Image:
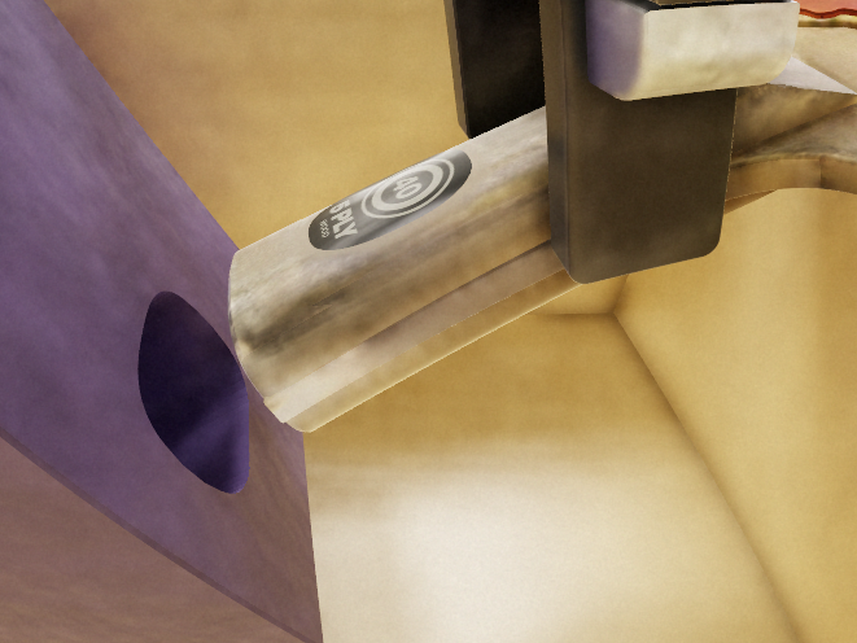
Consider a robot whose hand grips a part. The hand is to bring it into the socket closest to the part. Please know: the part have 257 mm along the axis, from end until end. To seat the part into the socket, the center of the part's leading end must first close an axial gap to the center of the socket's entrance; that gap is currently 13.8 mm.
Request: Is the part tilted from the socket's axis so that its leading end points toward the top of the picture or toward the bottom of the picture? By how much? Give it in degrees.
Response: Up, 1°

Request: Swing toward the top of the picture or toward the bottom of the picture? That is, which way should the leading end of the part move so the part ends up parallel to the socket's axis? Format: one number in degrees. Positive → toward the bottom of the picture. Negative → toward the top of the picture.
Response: 1

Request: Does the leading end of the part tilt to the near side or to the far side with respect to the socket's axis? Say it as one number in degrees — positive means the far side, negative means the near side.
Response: -1

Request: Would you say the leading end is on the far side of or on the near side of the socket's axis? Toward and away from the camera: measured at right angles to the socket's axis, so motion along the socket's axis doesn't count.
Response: Far side

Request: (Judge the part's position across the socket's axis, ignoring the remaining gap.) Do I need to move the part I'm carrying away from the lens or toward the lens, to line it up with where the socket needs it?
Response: I need to move it toward the lens.

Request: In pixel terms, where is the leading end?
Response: (264, 342)

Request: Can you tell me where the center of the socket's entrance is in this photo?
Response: (199, 387)

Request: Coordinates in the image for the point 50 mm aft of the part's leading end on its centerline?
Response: (548, 202)

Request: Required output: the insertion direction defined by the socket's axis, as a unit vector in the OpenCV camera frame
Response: [-0.88, 0.44, 0.18]

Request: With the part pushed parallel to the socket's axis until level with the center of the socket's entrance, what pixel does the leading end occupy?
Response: (198, 379)

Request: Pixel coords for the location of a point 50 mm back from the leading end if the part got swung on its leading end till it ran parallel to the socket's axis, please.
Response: (546, 195)
